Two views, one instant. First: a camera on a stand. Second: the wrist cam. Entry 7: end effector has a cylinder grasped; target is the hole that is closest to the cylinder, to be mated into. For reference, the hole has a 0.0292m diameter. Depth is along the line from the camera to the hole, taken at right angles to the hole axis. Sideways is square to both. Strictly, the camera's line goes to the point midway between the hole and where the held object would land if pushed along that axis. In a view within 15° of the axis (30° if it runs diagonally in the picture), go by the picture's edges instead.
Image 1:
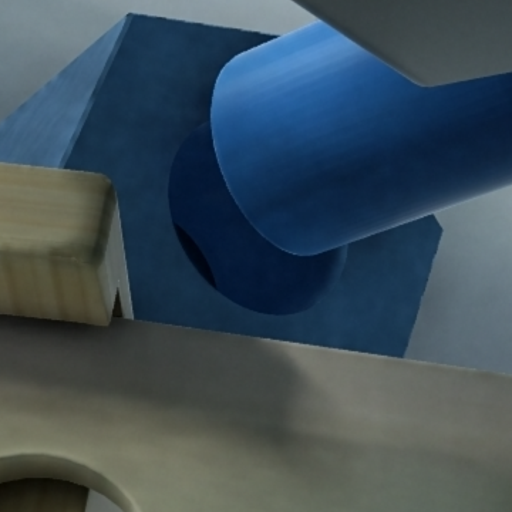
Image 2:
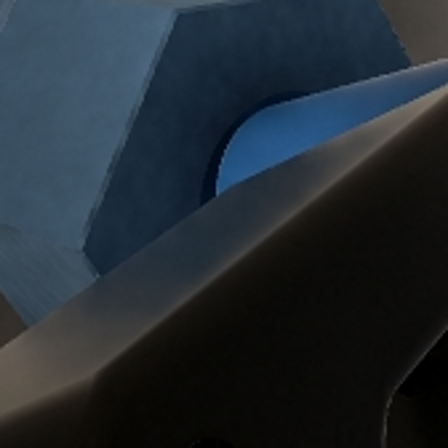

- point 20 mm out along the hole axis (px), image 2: (380, 219)
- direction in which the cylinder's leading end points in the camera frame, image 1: [-0.82, 0.29, 0.50]
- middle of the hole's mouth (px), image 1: (260, 213)
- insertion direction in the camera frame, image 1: [-0.59, 0.34, 0.73]
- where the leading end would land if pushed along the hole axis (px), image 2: (255, 200)
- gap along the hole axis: 8.3 mm
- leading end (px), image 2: (292, 210)
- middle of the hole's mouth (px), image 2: (288, 194)
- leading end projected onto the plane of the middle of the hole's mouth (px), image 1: (241, 178)
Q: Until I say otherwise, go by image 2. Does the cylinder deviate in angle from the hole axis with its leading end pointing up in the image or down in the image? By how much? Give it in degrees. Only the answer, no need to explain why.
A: 19 degrees down
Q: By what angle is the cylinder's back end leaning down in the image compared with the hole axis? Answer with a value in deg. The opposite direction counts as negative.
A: -19
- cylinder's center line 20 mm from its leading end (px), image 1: (397, 108)
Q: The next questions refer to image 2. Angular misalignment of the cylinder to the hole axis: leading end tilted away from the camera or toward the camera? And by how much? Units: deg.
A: 3 degrees toward
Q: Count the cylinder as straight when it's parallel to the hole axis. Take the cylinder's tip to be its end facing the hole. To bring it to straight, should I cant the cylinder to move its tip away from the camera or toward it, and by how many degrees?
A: Tip away from the camera, 3°
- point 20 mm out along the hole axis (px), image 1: (344, 160)
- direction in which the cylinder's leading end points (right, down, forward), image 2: [-0.78, 0.25, 0.57]
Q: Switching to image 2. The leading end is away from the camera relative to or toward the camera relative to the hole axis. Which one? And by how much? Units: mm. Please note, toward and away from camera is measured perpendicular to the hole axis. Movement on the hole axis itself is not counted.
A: 5.2 mm toward
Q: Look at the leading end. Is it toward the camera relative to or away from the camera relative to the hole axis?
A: toward
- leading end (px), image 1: (274, 155)
